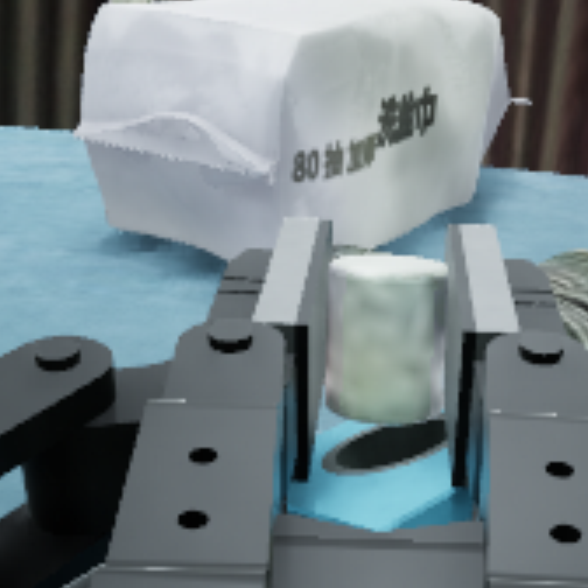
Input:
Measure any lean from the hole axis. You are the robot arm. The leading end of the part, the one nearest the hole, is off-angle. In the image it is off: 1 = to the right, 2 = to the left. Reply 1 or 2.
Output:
2
